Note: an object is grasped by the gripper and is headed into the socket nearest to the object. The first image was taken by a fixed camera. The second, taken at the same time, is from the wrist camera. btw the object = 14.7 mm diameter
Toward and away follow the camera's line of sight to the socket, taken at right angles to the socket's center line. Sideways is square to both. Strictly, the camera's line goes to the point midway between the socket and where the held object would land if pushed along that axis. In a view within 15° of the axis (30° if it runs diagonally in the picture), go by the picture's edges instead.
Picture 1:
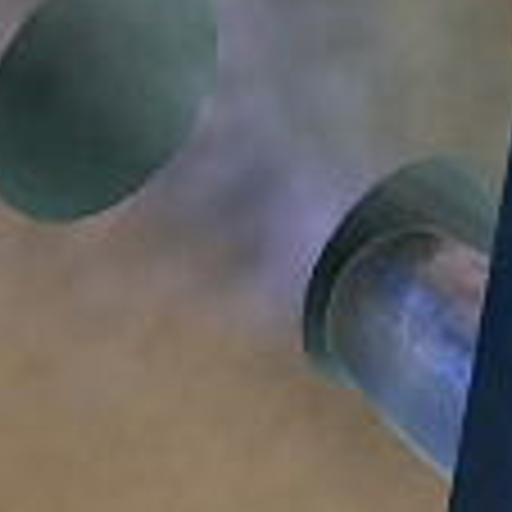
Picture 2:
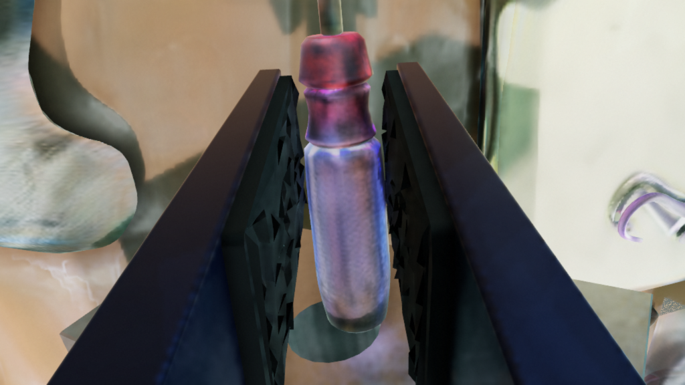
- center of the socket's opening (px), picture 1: (401,273)
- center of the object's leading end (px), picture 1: (380,287)
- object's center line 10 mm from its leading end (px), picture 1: (463,357)
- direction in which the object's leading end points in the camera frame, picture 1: [-0.69, -0.51, 0.51]
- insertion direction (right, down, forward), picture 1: [-0.74, -0.45, 0.50]
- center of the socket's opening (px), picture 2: (333,327)
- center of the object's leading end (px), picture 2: (357,318)
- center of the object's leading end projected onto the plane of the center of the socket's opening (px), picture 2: (359,329)
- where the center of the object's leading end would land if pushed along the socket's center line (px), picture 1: (352,268)
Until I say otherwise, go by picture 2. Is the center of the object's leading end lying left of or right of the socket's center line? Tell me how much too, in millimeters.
5.4 mm right
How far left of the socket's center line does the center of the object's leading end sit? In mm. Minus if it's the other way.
-5.4
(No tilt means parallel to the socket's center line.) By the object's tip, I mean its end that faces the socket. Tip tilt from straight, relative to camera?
3° toward the camera.
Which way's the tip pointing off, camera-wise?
Toward the camera.
